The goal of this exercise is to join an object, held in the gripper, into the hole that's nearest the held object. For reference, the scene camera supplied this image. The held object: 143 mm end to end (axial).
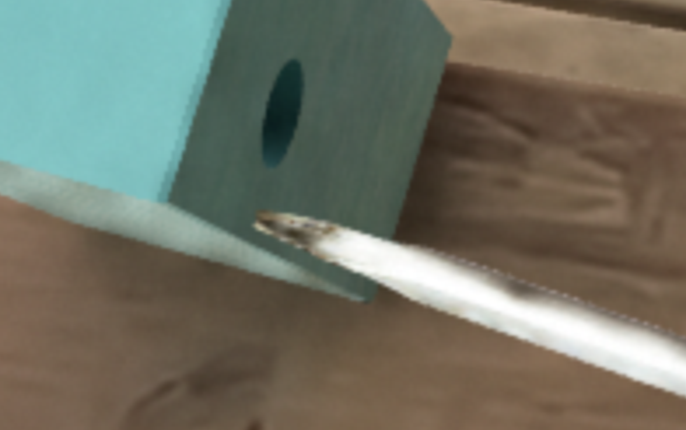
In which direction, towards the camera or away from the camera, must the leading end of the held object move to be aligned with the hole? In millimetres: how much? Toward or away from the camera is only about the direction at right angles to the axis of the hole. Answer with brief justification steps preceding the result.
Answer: Leading end at (255, 217), hole at (282, 114)
Gap along the axis ≈ 0.8 mm
Pushed straight in, it lands at (246, 214)
Its miss has a component of 7.8 px towards the camera
Scale that way ≈ 3.6 px/mm
Offset = 7.8 / 3.6 = 2.2 mm
=> 2.2 mm away

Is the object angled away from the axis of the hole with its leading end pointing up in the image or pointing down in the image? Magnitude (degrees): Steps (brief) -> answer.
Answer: Leading end at (255, 217)
30 mm back along its center line: (595, 338)
If it were straight, that would be at (607, 313)
The difference has a component of 26.3 px down in the image
At about 12.59 px/mm, that's 26.3 / 12.59 = 2.1 mm
Its tail end leans asin(2.1 / 30) = 4° that way, so its leading end points up in the image
=> 4 degrees up

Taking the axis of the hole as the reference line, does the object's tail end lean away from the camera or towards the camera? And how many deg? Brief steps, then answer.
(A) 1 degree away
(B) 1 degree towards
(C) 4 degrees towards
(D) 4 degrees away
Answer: Leading end at (255, 217)
30 mm back along its center line: (595, 338)
If it were straight, that would be at (607, 313)
The difference has a component of 3.2 px towards the camera
At about 1.65 px/mm, that's 3.2 / 1.65 = 1.9 mm
Its tail end leans asin(1.9 / 30) = 4° that way, so its leading end points away from the camera
=> C

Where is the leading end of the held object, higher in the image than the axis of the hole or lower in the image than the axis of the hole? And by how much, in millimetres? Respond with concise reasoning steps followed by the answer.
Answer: Leading end at (255, 217), hole at (282, 114)
Gap along the axis ≈ 0.8 mm
Pushed straight in, it lands at (246, 214)
Its miss has a component of 106.5 px down in the image
Scale that way ≈ 12.16 px/mm
Offset = 106.5 / 12.16 = 8.8 mm
=> 8.8 mm lower

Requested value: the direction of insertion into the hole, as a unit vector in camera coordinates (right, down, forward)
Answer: [-0.96, -0.25, 0.11]
